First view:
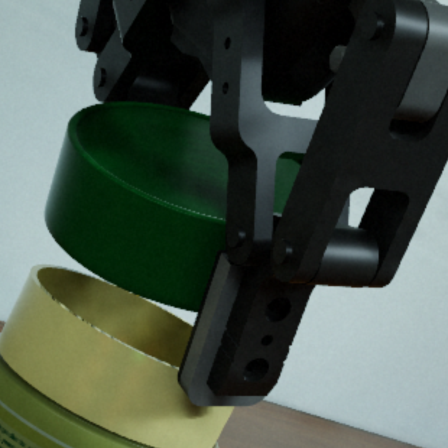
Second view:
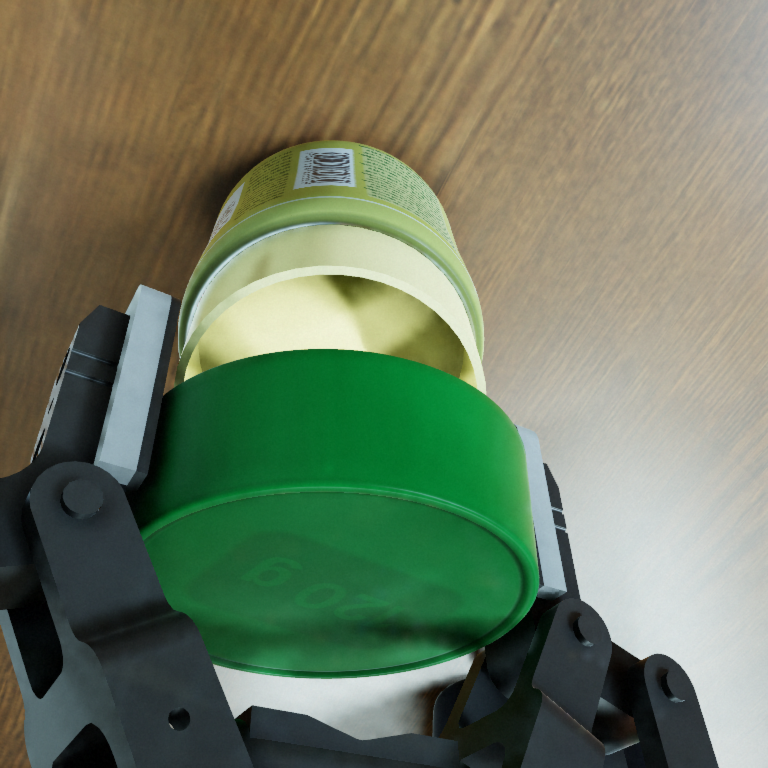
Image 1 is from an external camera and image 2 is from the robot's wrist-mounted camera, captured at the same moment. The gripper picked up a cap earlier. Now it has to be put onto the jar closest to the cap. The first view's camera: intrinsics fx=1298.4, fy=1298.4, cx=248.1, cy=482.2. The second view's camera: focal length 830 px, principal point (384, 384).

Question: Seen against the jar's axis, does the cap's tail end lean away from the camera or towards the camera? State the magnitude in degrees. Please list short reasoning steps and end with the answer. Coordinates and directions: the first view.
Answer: If it were straight, the cap would be seen about 82° from end-on
It's seen about 66° from end-on
Its tail end leans 82 - 66 = 16° towards the camera, so its leading end points away from the camera
Final answer: 16 degrees towards
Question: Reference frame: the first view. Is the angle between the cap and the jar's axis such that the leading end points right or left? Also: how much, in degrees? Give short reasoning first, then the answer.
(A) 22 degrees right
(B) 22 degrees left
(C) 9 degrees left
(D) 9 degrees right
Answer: Leading end at (179, 244)
20 mm back along its center line: (201, 171)
If it were straight, that would be at (216, 171)
The difference has a component of 13.3 px left
At about 4.16 px/mm, that's 13.3 / 4.16 = 3.2 mm
Its tail end leans asin(3.2 / 20) = 9° that way, so its leading end points right
Final answer: D
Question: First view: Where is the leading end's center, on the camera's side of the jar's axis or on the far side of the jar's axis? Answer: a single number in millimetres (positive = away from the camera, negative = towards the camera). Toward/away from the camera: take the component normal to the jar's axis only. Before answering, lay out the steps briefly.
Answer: The first view: leading end at (179, 244), jar at (142, 322)
The second view: leading end at (329, 480), jar at (331, 409)
Let g be the gap along the axis, d the offset away from the first view's camera, and s the offset to the right in the first view
s ≈ -0.3 mm
In the first view it looks 21.5 mm out along the axis: 0.98 g + 0.21 d = 21.5
In the second view it looks 12.4 mm out along the axis: 0.55 g - 0.73 d - 0.41 s = 12.4
Solving: g = 22.0 mm, d = -0.2 mm
Final answer: -0.2
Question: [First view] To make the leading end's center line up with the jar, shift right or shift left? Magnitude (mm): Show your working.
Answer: Leading end at (179, 244), jar at (142, 322)
Gap along the axis ≈ 22.1 mm
Pushed straight on, it lands at (141, 322)
Its miss has a component of 1.1 px left
Scale that way ≈ 3.97 px/mm
Offset = 1.1 / 3.97 = 0.3 mm
Final answer: 0.3 mm right
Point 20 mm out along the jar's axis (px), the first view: (177, 252)
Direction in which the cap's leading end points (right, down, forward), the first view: [-0.29, 0.79, 0.54]
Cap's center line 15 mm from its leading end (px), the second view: (327, 557)
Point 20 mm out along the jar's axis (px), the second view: (330, 471)
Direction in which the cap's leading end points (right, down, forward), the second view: [-0.02, -0.76, 0.64]
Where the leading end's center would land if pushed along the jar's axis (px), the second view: (330, 411)
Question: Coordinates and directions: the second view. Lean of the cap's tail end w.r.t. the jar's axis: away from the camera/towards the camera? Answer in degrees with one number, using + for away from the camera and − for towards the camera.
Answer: 18
